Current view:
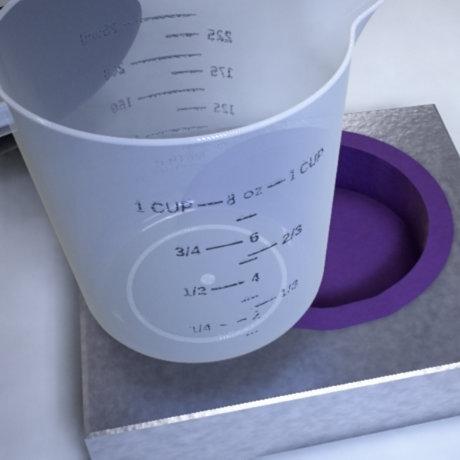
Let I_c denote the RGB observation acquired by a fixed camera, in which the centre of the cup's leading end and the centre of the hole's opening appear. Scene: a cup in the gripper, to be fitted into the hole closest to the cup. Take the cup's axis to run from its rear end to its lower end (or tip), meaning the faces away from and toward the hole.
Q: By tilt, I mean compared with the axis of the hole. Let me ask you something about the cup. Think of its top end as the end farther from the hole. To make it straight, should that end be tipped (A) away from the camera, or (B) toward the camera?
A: B
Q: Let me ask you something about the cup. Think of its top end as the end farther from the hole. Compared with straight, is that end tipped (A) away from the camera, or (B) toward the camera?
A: A
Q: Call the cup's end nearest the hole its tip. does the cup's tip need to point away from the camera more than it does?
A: yes
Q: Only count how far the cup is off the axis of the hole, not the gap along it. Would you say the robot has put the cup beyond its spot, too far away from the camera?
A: No
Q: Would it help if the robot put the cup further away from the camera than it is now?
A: Yes
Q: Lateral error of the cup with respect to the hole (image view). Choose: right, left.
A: Left
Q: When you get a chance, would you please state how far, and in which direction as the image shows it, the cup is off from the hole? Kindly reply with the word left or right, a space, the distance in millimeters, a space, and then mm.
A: left 34.1 mm
